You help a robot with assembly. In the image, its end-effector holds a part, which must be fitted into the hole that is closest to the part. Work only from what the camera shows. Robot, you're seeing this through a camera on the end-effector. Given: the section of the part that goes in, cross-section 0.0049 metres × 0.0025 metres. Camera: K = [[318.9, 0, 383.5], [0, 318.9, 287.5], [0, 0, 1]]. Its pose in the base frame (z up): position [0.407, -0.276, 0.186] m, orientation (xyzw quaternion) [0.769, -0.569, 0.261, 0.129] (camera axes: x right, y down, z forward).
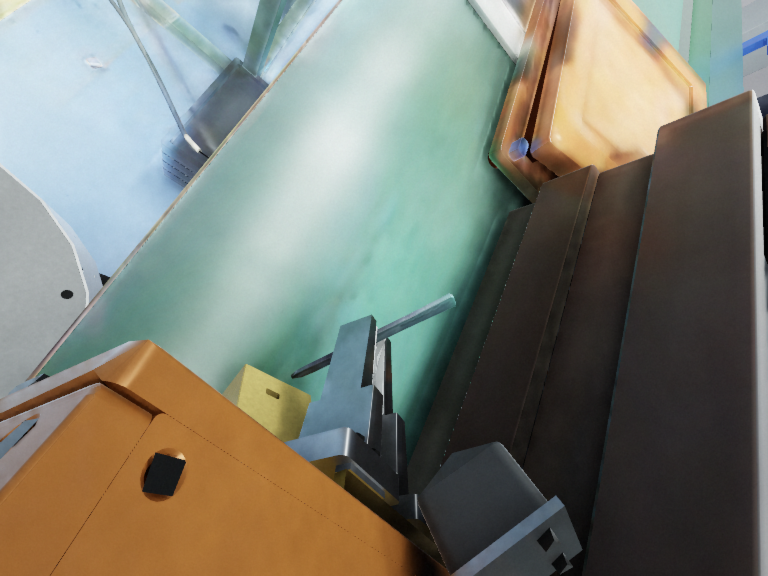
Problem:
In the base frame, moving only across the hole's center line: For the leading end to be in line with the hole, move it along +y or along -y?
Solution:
+y

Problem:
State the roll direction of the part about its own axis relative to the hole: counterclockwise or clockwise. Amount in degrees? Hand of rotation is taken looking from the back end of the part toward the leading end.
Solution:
Hard to tell from this view: probably between 4° counterclockwise and 43° counterclockwise. I'd look again from closer, or from another side.

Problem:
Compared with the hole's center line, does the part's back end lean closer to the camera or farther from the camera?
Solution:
closer

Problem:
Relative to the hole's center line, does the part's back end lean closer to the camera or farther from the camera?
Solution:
closer

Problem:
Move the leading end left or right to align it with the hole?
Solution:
left

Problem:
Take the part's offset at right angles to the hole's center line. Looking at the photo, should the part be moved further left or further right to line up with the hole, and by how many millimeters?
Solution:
Further left, 2.0 mm

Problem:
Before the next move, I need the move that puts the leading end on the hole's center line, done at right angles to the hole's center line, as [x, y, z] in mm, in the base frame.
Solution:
[-1.5, 4.9, 4.9]

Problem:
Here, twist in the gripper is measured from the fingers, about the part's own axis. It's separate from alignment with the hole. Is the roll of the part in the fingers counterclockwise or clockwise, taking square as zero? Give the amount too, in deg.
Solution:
Can't tell exactly from this view: somewhere between 3° counterclockwise and 41° counterclockwise. A closer look or another angle would help.

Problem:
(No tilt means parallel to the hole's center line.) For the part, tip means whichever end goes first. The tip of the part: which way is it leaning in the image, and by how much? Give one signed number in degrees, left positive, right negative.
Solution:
25°

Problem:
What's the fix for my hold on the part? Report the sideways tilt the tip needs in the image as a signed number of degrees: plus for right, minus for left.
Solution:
25°

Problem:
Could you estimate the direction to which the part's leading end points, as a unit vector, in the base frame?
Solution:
[-0.58, 0.52, -0.63]

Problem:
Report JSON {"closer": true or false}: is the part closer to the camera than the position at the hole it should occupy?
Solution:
{"closer": false}

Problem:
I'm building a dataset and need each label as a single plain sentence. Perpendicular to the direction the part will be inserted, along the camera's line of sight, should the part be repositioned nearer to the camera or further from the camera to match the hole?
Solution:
It should be repositioned nearer to the camera.
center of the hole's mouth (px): (272,393)
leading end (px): (291,376)
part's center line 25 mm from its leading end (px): (339,353)
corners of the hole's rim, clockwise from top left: (266,387), (279,393), (279,399), (265,393)
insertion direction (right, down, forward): [-0.62, 0.78, 0.07]
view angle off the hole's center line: 61°
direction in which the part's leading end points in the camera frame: [-0.89, 0.44, 0.12]
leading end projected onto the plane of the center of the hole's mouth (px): (281,390)
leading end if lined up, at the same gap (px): (283,379)
